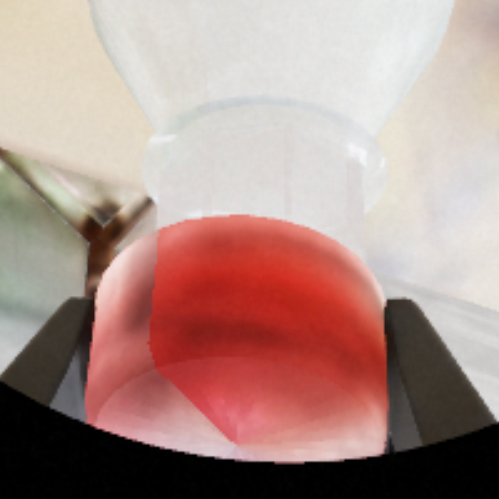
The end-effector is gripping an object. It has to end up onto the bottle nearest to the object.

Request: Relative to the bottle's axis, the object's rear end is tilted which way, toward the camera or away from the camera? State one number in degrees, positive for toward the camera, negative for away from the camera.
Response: 10.2
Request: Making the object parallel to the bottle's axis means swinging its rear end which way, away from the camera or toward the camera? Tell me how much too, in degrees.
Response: away, 10.2 degrees
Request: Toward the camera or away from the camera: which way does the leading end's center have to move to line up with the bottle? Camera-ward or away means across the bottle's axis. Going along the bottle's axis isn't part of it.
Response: away
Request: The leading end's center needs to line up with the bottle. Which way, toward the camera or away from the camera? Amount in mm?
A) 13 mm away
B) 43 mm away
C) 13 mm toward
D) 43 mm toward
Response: A
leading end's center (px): [241, 318]
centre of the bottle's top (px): [260, 273]
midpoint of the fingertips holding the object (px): [240, 339]
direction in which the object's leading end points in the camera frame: [0.03, -0.79, 0.61]
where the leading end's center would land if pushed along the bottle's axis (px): [244, 211]
